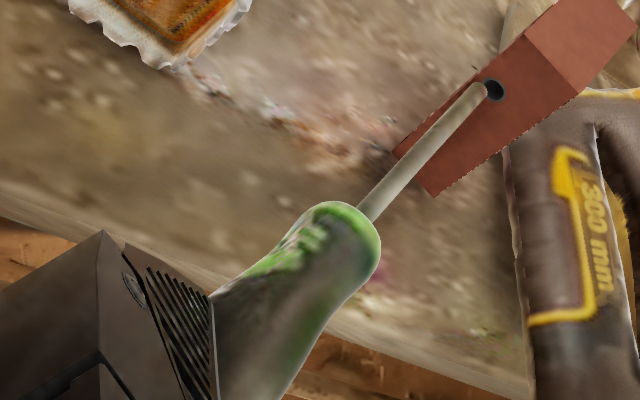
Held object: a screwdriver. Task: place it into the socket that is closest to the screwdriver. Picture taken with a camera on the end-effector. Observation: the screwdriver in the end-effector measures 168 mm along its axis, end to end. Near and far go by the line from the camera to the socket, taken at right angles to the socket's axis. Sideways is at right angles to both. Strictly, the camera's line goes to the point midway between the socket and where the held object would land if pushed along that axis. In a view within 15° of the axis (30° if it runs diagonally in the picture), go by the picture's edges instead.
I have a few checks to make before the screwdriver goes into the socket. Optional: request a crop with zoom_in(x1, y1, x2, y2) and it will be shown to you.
zoom_in(430, 20, 540, 130)
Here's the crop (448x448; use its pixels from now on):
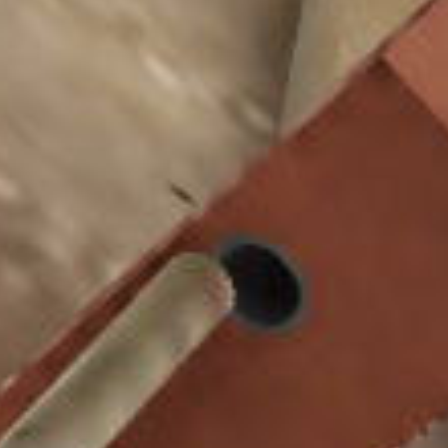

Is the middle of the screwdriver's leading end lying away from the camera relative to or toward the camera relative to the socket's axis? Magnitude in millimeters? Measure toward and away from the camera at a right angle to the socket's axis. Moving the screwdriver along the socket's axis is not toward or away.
Away, 1.9 mm

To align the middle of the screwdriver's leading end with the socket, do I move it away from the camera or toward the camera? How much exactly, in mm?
Toward, 1.9 mm

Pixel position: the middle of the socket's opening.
(258, 285)

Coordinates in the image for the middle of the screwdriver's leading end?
(203, 281)

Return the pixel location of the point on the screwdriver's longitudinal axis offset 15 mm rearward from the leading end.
(104, 382)

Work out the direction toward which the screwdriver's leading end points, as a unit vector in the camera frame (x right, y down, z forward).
[0.60, -0.56, 0.58]

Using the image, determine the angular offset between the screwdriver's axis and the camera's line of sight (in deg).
40 deg

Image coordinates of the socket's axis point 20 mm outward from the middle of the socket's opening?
(120, 421)

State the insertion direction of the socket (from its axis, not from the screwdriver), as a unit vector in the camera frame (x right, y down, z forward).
[0.61, -0.56, 0.56]

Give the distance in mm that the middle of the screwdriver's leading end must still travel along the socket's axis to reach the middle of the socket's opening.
1.7 mm

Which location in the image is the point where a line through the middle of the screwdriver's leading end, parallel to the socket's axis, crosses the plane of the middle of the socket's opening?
(215, 271)
